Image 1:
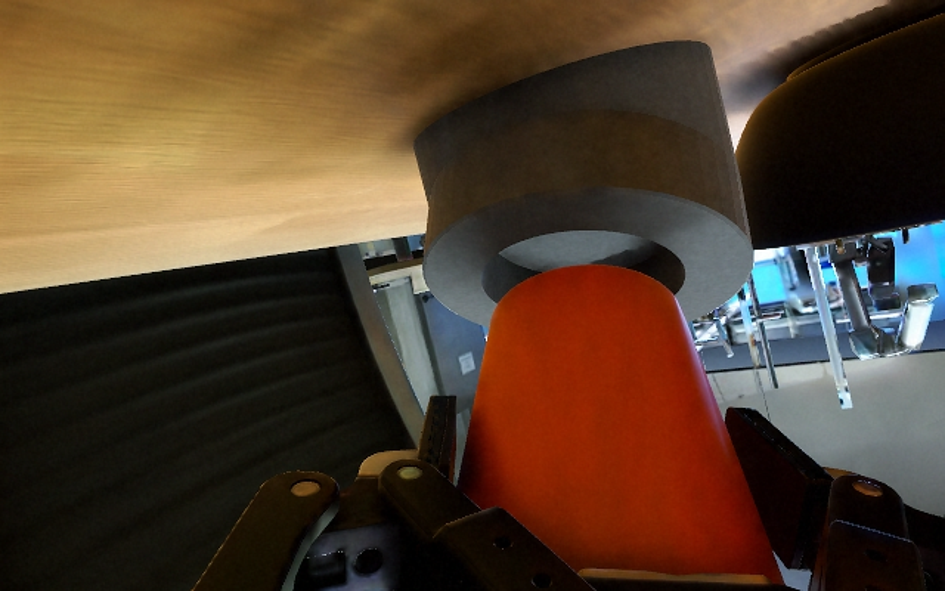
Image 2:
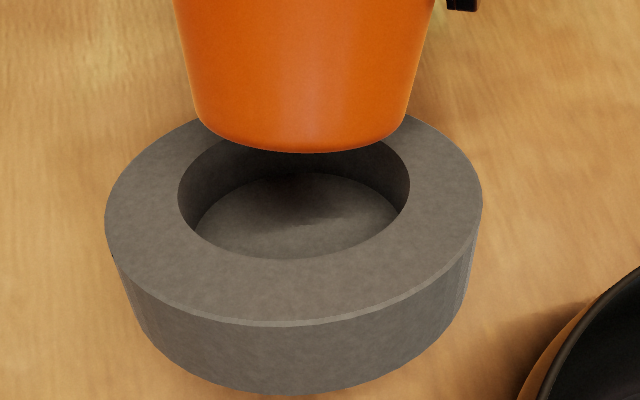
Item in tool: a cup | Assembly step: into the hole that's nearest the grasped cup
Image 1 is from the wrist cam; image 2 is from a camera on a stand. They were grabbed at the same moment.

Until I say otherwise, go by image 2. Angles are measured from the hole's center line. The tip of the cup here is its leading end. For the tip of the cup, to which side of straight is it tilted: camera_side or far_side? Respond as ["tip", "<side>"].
["tip", "camera_side"]

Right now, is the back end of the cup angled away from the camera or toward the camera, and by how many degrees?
Away from the camera, 9 degrees

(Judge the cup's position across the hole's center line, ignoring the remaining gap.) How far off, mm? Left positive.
-3.1 mm

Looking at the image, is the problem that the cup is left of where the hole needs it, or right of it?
It's right of it.

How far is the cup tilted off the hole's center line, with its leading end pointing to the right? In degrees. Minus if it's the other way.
-5

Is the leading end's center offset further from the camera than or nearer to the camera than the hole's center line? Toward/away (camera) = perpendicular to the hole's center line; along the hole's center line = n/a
further

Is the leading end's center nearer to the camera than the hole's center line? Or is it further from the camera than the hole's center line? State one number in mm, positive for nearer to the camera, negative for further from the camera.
-7.1

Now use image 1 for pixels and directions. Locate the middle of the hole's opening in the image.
(580, 283)

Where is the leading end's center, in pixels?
(583, 317)

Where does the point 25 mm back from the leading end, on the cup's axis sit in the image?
(588, 390)

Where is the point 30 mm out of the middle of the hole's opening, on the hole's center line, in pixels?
(582, 370)

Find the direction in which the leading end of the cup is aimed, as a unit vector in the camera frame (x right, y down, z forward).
[0.05, -0.80, 0.59]

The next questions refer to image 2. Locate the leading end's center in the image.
(300, 118)

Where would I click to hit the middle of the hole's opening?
(293, 179)

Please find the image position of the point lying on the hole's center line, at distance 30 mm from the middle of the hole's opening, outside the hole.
(285, 81)

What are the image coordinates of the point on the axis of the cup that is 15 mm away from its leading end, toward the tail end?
(301, 64)

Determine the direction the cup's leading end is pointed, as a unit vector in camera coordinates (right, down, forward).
[-0.04, 0.88, 0.47]

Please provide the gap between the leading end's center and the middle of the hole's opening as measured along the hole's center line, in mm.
15.4

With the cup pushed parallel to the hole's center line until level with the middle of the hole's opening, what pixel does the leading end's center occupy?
(303, 164)

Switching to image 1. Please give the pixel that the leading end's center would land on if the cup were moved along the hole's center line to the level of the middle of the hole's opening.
(582, 272)
